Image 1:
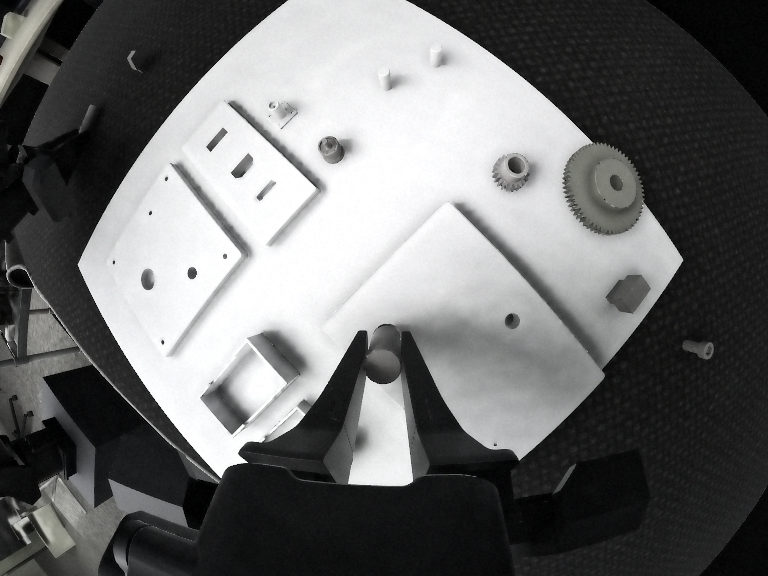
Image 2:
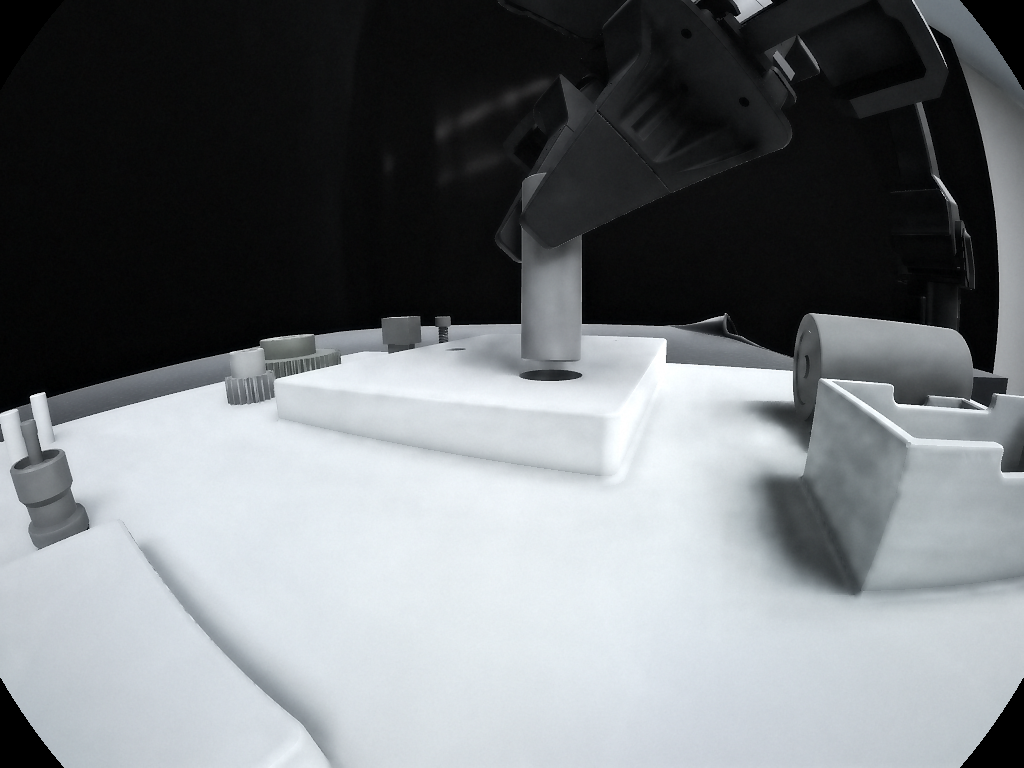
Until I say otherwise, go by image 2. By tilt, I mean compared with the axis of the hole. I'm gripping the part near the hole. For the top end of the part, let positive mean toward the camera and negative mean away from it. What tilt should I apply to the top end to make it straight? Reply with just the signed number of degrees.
5
